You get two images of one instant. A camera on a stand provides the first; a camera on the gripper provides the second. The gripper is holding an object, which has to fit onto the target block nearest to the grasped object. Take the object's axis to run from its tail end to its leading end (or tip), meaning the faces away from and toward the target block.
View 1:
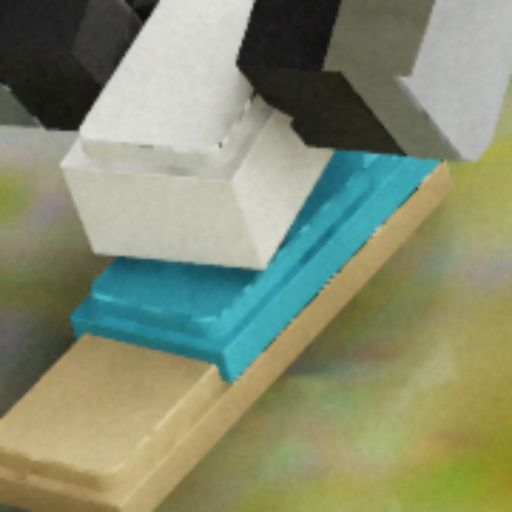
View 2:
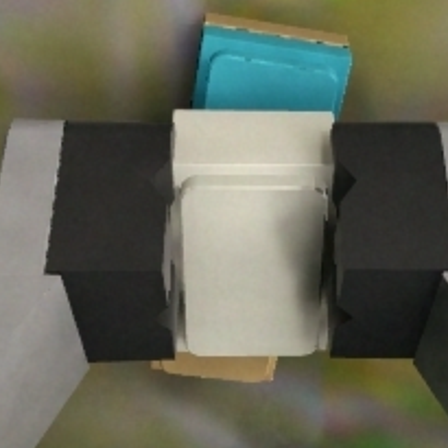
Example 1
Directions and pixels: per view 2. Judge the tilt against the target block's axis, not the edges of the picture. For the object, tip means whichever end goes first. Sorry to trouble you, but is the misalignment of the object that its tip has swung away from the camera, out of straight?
No

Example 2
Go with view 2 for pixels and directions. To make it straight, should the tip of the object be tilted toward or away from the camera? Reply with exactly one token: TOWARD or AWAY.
AWAY

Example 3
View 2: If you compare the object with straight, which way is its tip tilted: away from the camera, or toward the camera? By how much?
Toward the camera, 5 degrees

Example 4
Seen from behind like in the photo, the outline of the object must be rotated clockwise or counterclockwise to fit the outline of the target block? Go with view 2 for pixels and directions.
clockwise

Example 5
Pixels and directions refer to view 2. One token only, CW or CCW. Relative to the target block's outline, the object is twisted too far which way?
CCW
